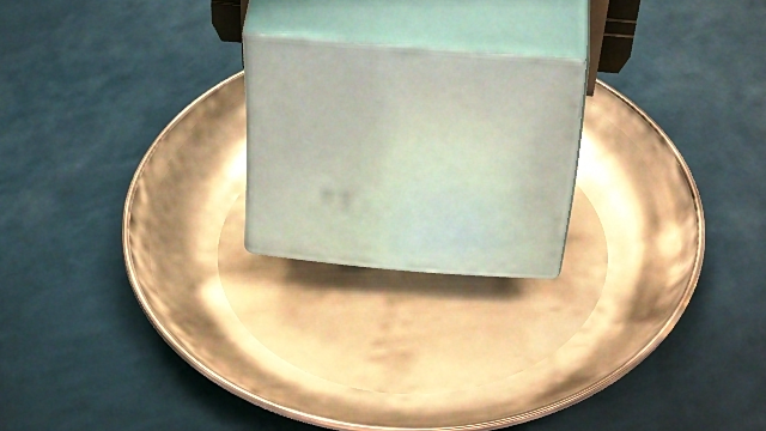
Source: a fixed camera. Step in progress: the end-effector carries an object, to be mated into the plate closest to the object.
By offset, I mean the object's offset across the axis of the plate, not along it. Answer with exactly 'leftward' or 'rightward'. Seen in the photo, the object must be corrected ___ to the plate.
rightward
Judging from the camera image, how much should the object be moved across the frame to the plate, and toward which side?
1.0 mm toward the right
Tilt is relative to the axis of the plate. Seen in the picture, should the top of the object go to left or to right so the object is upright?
left
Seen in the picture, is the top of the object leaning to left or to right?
right
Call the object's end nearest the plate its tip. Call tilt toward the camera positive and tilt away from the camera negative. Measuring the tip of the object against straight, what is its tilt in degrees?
-3°
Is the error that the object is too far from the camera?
Yes
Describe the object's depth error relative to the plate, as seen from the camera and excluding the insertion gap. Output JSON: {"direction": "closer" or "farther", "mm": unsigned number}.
{"direction": "farther", "mm": 9.6}
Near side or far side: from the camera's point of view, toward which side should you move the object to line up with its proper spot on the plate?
Near side
